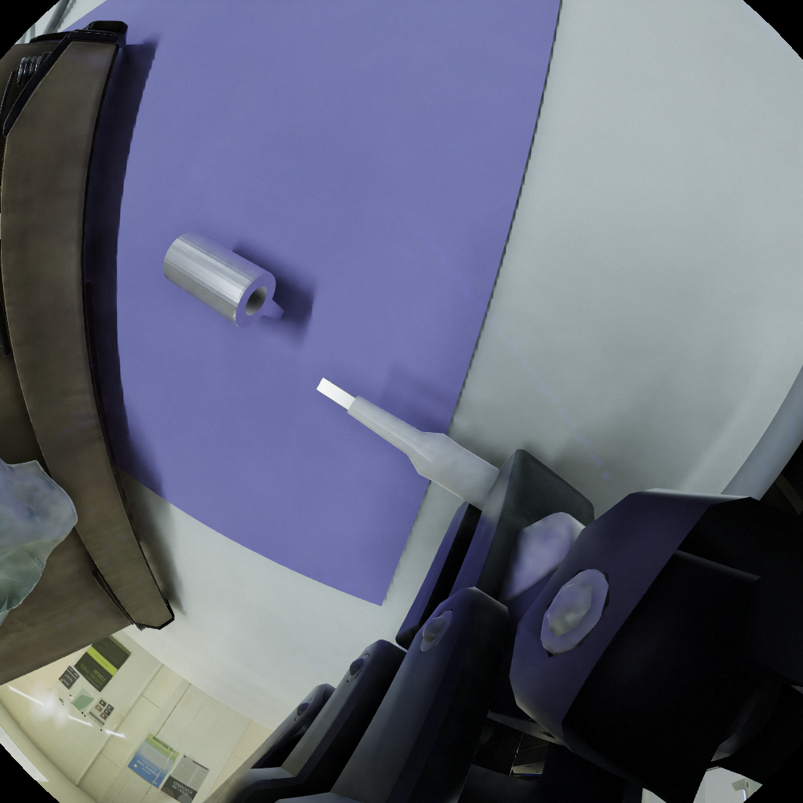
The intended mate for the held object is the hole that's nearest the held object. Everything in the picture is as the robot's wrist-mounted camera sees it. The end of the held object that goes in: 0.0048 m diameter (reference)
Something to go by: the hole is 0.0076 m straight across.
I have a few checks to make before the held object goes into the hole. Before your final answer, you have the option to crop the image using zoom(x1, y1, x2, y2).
zoom(120, 170, 510, 560)
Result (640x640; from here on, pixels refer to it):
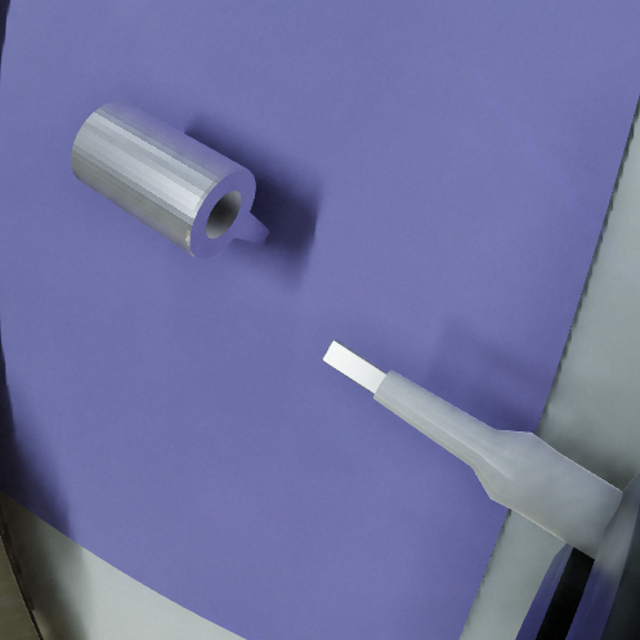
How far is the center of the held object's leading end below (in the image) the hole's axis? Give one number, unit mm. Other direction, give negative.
7.5
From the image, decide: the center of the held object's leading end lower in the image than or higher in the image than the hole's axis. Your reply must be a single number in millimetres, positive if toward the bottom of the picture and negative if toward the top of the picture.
7.5
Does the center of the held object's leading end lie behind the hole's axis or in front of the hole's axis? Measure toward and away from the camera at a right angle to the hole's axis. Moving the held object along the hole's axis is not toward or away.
In front
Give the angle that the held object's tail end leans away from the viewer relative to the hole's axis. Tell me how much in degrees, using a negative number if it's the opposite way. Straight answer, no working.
-1
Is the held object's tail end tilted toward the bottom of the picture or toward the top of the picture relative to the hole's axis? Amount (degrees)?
0°
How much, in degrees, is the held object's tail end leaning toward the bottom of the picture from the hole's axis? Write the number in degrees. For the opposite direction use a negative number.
0
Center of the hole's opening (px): [223, 214]
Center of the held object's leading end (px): [328, 349]
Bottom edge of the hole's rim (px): [209, 237]
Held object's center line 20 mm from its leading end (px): [470, 439]
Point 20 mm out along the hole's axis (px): [337, 284]
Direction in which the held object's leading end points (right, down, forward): [-0.84, -0.53, 0.02]
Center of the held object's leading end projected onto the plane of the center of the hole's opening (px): [175, 249]
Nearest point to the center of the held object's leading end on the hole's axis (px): [369, 304]
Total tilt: 1°
